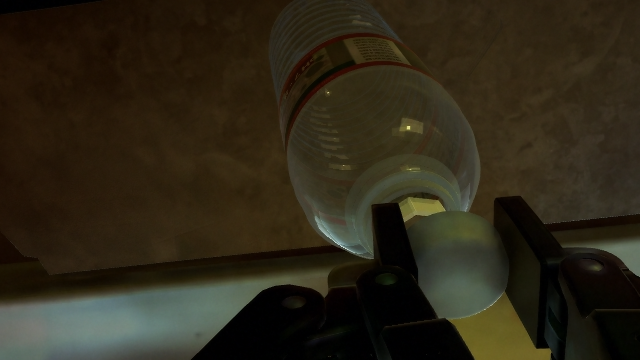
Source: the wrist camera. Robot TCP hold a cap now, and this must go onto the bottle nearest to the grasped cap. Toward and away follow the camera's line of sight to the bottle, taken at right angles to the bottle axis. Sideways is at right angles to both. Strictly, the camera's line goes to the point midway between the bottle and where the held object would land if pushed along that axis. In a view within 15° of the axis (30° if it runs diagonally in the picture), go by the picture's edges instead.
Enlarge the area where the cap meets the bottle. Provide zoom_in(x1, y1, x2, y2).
zoom_in(360, 140, 550, 330)
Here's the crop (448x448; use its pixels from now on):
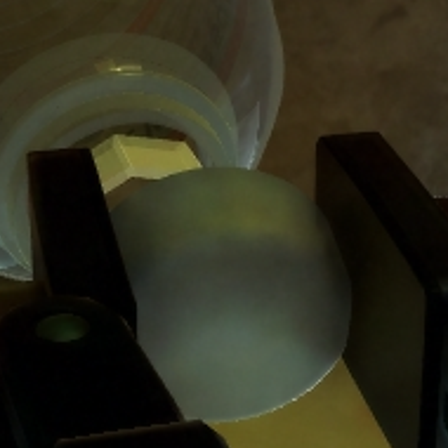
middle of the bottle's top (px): (143, 246)
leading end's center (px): (207, 269)
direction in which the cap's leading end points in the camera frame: [-0.01, -0.52, 0.85]
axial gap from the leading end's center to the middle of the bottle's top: 10.5 mm
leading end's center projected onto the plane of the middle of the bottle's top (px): (180, 218)
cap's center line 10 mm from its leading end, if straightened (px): (235, 324)
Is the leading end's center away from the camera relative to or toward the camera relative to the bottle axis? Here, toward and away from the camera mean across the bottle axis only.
toward
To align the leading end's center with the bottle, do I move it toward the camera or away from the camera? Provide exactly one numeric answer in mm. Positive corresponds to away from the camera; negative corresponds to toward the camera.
1.4
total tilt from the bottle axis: 7.4°
